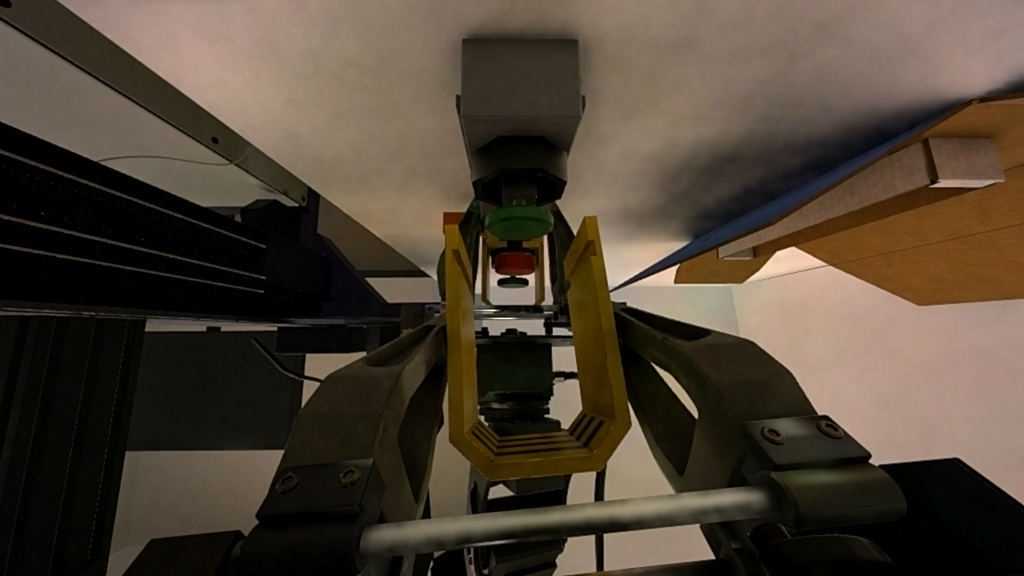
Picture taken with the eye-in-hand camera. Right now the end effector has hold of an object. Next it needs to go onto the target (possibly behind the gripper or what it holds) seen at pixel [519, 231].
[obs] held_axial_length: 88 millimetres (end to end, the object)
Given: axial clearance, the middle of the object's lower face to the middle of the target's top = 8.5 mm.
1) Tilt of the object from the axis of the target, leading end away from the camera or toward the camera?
Away
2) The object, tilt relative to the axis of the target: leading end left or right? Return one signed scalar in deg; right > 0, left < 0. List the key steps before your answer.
Leading end at (519, 246)
50 mm back along its center line: (529, 357)
If it were straight, that would be at (520, 357)
The difference has a component of 8.5 px right
At about 2.35 px/mm, that's 8.5 / 2.35 = 3.6 mm
Its tail end leans asin(3.6 / 50) = 4° that way, so its leading end points left
Answer: -4
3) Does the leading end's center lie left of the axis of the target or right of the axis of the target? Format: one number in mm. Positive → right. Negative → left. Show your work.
Leading end at (519, 246), target at (519, 231)
Gap along the axis ≈ 8.5 mm
Pushed straight on, it lands at (518, 228)
Its miss has a component of 0.4 px left
Scale that way ≈ 2.13 px/mm
Offset = 0.4 / 2.13 = 0.2 mm
Answer: -0.2
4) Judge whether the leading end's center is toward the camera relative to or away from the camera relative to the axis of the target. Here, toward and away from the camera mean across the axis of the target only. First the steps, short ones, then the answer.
Leading end at (519, 246), target at (519, 231)
Gap along the axis ≈ 8.5 mm
Pushed straight on, it lands at (518, 228)
Its miss has a component of 2.7 px toward the camera
Scale that way ≈ 0.69 px/mm
Offset = 2.7 / 0.69 = 3.9 mm
Answer: Toward
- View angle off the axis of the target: 72°
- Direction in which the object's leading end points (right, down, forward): [-0.08, -0.96, 0.28]
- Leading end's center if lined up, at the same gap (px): (519, 248)
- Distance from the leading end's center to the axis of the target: 3.8 mm
